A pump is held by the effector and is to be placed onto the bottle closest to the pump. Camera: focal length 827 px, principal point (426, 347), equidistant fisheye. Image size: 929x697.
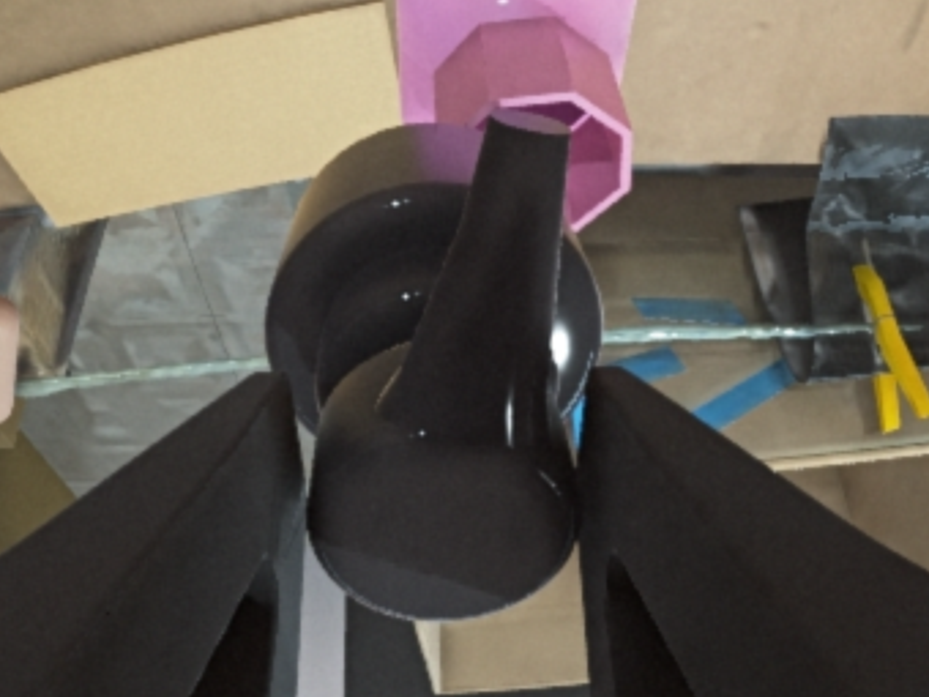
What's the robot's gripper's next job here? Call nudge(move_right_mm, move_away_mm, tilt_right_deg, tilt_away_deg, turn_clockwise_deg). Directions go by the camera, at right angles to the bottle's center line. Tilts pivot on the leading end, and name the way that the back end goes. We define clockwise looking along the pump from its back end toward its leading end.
nudge(15.4, 5.3, -3, 24, 0)

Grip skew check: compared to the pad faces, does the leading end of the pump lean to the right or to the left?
left
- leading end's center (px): (429, 259)
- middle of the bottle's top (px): (536, 170)
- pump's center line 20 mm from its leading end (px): (434, 340)
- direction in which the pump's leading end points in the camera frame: [-0.02, -0.51, 0.86]
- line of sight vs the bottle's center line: 43°
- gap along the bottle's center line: 20 mm
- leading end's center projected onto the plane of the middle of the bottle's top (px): (426, 153)
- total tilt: 24°
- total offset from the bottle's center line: 16 mm
